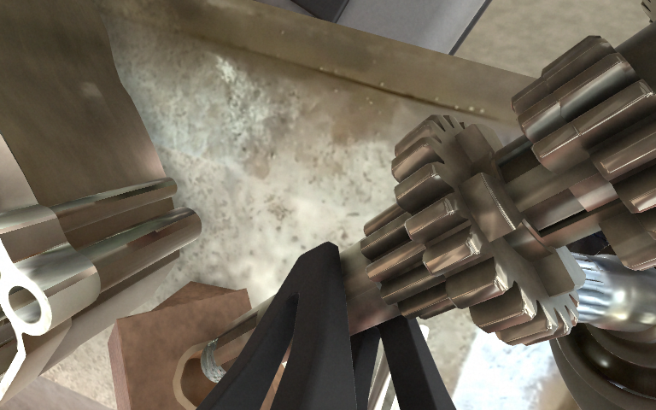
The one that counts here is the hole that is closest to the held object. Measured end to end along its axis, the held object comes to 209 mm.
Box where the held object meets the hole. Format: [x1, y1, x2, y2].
[170, 270, 310, 410]
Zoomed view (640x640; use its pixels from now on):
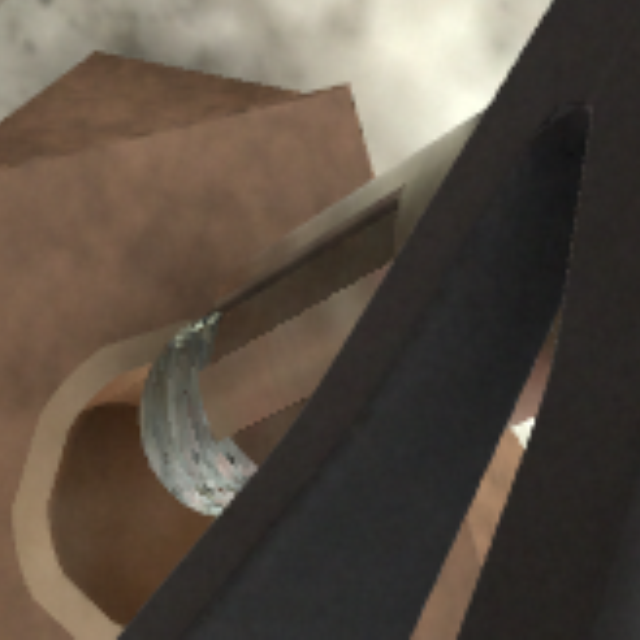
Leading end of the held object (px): (227, 415)
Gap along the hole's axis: 2.2 mm

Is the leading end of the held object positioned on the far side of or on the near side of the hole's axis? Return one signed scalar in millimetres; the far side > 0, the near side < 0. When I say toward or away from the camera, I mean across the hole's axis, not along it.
+4.7

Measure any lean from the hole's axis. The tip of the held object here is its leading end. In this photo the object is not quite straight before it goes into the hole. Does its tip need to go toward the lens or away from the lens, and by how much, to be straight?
Away from the lens, 11°

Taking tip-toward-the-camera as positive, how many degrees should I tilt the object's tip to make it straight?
-11 degrees
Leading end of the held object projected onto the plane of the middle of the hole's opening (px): (219, 418)
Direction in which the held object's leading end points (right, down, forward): [-0.63, 0.49, 0.61]
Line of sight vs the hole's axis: 15 deg

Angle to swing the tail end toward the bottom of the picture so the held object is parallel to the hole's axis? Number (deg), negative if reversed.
+1

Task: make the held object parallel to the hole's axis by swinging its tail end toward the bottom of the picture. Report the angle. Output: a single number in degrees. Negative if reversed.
+1
